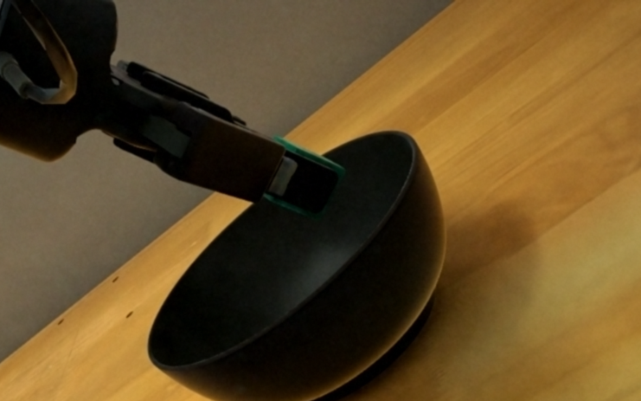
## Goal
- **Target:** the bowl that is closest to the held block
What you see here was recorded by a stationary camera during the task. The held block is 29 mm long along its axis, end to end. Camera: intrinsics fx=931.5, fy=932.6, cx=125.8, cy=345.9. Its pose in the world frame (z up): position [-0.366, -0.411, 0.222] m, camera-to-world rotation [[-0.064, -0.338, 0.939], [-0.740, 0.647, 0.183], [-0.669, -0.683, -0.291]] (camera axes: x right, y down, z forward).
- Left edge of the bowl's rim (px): (150, 349)

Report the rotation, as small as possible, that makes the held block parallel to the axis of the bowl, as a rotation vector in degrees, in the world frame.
[24, 12, 0]
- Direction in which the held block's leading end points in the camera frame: [0.89, 0.28, 0.37]

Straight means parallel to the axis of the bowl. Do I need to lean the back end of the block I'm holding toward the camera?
No.
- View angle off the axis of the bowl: 72°
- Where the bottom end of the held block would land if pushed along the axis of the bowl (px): (331, 200)
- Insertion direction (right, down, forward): [0.67, 0.68, 0.29]

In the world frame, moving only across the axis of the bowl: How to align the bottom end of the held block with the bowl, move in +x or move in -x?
+x
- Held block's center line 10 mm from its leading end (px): (304, 181)
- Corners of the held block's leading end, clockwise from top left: (322, 155), (347, 169), (320, 222), (297, 205)

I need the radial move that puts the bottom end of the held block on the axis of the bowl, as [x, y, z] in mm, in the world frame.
[7.9, 36.8, 0.0]
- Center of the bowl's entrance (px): (271, 246)
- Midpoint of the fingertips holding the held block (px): (313, 185)

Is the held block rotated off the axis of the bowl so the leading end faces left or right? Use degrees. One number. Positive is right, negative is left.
23

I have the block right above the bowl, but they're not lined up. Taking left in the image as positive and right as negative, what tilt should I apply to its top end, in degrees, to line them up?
-23°

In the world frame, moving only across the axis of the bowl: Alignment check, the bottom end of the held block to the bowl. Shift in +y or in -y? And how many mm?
36.8 mm +y

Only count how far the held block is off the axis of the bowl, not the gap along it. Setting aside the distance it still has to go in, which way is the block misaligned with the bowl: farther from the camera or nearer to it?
Nearer

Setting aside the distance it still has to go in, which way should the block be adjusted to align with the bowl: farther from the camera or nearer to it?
Farther
